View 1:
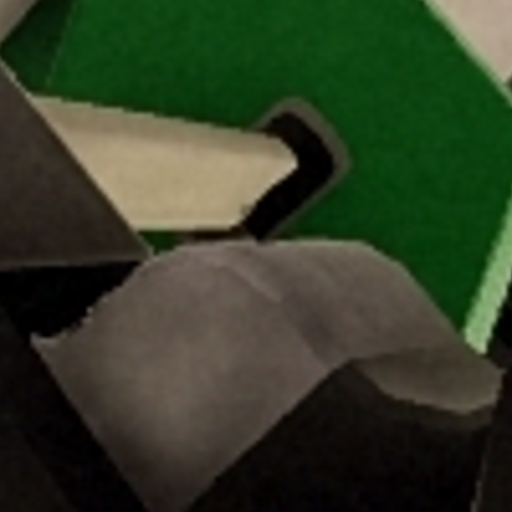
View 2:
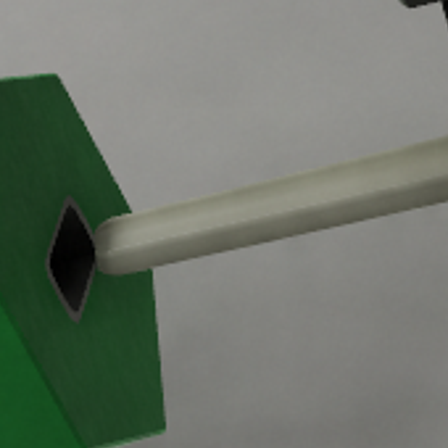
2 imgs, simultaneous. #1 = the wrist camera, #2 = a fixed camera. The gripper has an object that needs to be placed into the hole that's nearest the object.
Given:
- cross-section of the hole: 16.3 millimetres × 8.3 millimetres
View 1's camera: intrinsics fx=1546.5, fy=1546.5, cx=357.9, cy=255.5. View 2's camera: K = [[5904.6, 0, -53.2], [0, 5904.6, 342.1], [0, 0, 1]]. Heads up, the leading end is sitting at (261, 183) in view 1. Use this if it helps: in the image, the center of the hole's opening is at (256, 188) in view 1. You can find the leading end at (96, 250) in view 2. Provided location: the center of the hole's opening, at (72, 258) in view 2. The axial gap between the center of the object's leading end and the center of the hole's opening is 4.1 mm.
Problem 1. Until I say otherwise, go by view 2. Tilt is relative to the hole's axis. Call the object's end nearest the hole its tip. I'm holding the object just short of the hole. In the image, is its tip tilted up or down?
Up
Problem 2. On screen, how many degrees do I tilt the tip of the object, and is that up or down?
4.8°, down
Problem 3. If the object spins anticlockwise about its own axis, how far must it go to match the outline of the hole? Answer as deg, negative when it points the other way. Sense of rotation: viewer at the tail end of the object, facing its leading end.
+0.2
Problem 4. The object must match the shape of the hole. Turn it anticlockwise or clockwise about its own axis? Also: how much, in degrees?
0.2° anticlockwise
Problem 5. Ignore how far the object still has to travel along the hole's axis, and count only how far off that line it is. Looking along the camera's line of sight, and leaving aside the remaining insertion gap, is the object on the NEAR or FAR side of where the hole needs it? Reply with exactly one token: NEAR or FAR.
NEAR
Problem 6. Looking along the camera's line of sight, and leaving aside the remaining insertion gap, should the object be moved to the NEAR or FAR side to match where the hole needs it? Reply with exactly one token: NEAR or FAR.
FAR
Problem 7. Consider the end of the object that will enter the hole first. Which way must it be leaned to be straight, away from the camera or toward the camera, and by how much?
Away from the camera, 14.0°
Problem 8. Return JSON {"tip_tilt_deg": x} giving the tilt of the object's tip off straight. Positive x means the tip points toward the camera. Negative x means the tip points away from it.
{"tip_tilt_deg": 14.0}
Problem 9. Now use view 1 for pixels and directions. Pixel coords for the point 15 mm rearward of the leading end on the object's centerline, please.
(179, 177)
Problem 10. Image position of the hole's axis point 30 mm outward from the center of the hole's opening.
(164, 185)
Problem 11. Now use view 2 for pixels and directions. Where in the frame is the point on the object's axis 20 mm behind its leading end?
(250, 214)
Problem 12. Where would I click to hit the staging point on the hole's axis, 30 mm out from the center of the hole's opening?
(284, 189)
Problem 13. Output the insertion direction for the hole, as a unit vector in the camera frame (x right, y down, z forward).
[-0.87, 0.28, 0.39]
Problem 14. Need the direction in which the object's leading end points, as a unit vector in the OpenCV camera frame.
[-0.96, 0.23, 0.16]
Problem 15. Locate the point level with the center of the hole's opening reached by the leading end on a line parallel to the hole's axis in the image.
(68, 260)
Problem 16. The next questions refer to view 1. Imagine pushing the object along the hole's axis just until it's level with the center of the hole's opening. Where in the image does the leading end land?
(272, 184)
